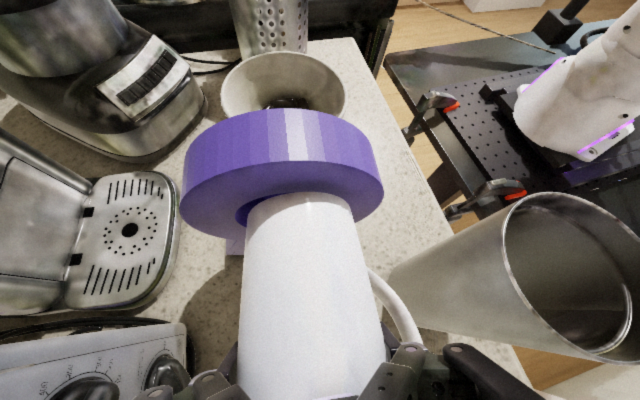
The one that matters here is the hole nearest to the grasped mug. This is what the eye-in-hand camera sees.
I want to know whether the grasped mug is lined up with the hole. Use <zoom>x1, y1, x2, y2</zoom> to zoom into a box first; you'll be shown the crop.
<zoom>50, 20, 430, 400</zoom>
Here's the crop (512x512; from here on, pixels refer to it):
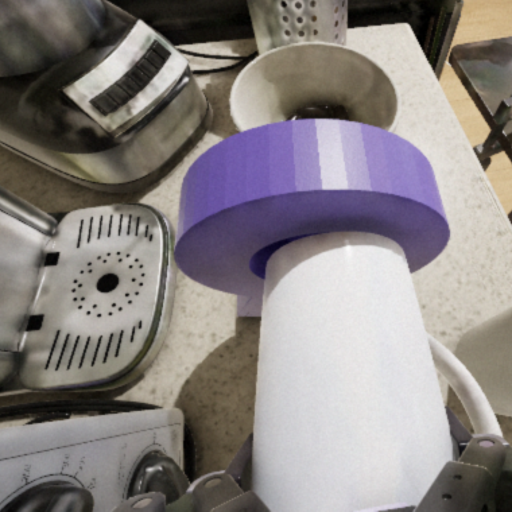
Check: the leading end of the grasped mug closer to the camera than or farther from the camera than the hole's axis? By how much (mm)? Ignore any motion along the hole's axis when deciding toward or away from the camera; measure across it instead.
Closer, 16.1 mm
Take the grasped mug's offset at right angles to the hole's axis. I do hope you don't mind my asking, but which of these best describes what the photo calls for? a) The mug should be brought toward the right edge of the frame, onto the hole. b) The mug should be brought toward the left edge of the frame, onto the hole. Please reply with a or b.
b
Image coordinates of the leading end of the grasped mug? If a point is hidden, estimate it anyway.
(336, 258)
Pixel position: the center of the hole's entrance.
(321, 263)
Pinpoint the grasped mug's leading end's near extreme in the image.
(335, 229)
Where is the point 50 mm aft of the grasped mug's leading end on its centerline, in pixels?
(345, 357)
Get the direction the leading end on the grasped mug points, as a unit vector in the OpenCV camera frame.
[-0.12, -0.91, 0.41]
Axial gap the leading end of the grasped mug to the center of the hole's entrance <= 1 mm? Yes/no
No
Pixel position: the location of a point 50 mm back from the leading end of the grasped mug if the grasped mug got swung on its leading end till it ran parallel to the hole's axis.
(347, 356)
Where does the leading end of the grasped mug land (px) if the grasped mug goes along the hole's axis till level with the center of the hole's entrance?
(335, 251)
